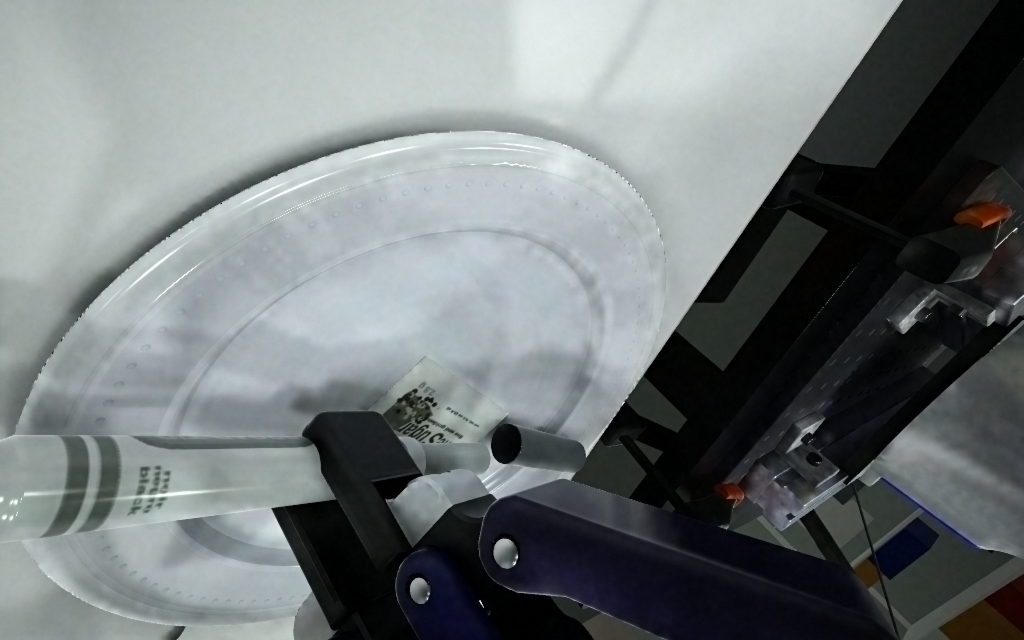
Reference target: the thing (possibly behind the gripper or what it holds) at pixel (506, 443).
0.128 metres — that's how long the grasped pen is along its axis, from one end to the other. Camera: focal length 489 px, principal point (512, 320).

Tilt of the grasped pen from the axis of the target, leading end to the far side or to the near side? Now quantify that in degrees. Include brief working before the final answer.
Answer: Leading end at (477, 458)
50 mm back along its center line: (370, 465)
If it were straight, that would be at (353, 439)
The difference has a component of 18.9 px to the near side
At about 2.24 px/mm, that's 18.9 / 2.24 = 8.4 mm
Its tail end leans asin(8.4 / 50) = 10° that way, so its leading end points to the far side
So: 10° to the far side

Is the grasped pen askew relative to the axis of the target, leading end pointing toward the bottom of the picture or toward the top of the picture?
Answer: up

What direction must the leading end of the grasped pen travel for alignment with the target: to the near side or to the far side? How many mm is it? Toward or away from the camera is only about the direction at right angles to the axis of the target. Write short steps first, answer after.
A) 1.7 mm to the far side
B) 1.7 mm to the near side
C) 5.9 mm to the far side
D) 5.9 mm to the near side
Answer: Leading end at (477, 458), target at (506, 443)
Gap along the axis ≈ 11.9 mm
Pushed straight in, it lands at (499, 461)
Its miss has a component of 3.6 px to the far side
Scale that way ≈ 2.12 px/mm
Offset = 3.6 / 2.12 = 1.7 mm
So: B
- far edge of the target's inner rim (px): (491, 441)
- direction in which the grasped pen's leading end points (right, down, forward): [0.49, 0.21, 0.85]
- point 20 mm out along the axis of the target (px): (468, 435)
